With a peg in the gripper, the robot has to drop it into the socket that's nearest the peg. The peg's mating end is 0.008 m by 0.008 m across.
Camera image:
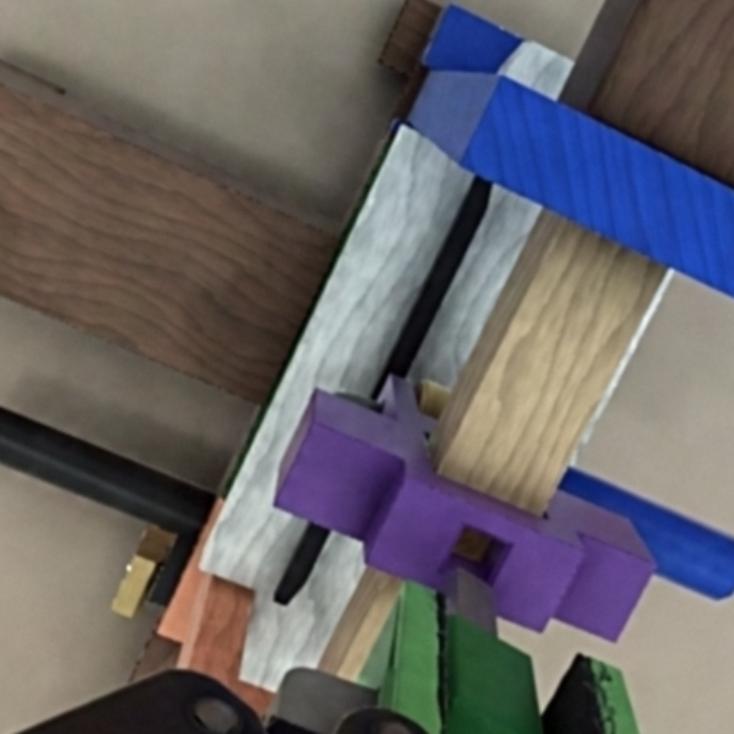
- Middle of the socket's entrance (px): [475, 557]
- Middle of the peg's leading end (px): [462, 584]
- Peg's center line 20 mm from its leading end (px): [464, 643]
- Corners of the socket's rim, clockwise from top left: [463, 525], [510, 544], [487, 589], [441, 570]
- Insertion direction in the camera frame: [-0.11, -0.21, 0.97]
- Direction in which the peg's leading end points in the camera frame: [-0.02, -0.22, 0.97]
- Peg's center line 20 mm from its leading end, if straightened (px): [475, 641]
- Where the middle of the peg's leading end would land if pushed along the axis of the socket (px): [460, 575]
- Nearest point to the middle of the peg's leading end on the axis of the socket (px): [477, 565]
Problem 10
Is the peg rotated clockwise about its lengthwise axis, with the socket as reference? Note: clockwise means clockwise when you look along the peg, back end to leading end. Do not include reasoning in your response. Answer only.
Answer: Yes
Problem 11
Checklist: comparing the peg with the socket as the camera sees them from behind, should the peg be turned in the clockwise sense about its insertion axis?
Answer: No
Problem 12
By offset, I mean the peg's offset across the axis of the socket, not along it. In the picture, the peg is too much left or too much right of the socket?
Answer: Too much left
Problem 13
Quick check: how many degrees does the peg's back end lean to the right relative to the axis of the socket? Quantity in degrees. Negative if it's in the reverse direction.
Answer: -5
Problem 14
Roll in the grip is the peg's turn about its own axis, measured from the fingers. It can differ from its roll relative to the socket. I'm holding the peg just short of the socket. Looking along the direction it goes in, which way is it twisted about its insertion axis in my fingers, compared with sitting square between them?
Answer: Clockwise
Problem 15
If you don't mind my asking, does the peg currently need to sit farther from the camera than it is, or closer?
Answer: closer
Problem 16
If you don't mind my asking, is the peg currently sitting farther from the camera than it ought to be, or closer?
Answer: farther
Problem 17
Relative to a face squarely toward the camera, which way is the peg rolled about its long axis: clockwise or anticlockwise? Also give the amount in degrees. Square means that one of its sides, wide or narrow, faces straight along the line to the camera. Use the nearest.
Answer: 34° clockwise
